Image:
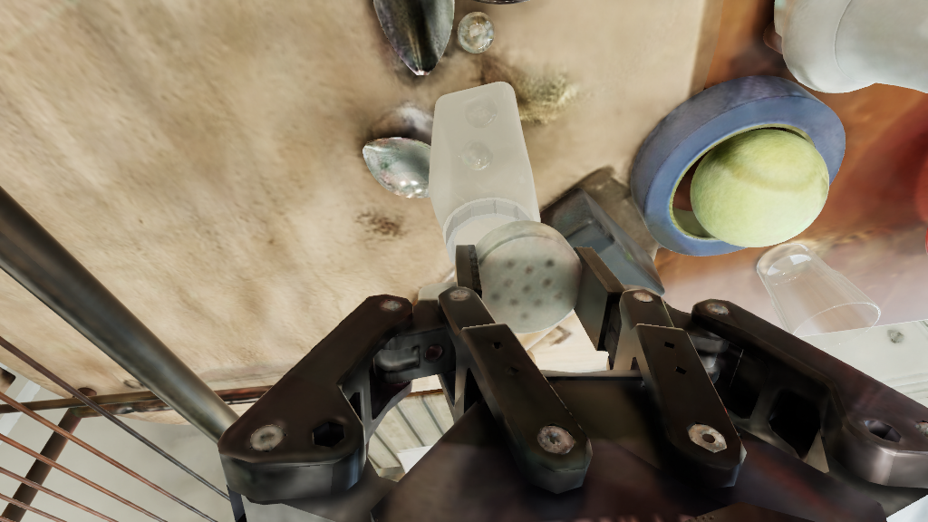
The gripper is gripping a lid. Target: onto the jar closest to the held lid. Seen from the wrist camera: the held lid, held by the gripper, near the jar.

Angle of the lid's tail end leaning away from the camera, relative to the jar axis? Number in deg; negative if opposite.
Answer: -21
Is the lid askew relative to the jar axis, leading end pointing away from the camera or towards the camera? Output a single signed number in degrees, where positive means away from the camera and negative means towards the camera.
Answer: 21
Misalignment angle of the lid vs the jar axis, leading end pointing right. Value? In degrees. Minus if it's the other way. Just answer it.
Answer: -5
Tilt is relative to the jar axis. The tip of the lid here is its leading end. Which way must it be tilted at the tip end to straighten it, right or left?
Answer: right
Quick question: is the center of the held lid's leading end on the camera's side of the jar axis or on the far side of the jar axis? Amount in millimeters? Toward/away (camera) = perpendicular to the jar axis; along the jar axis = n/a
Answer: 4 mm to the far side
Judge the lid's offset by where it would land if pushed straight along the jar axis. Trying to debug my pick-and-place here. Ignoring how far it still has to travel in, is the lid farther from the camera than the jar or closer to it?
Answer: Farther
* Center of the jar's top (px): [490, 247]
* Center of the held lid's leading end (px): [519, 268]
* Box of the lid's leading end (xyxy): [466, 219, 572, 314]
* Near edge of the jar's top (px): [485, 213]
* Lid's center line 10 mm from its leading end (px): [524, 280]
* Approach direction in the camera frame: [-0.02, -0.70, 0.71]
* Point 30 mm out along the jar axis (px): [496, 306]
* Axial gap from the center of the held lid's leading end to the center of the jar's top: 10 mm
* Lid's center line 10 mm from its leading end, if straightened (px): [522, 288]
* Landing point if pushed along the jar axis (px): [517, 251]
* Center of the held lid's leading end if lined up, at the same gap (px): [492, 265]
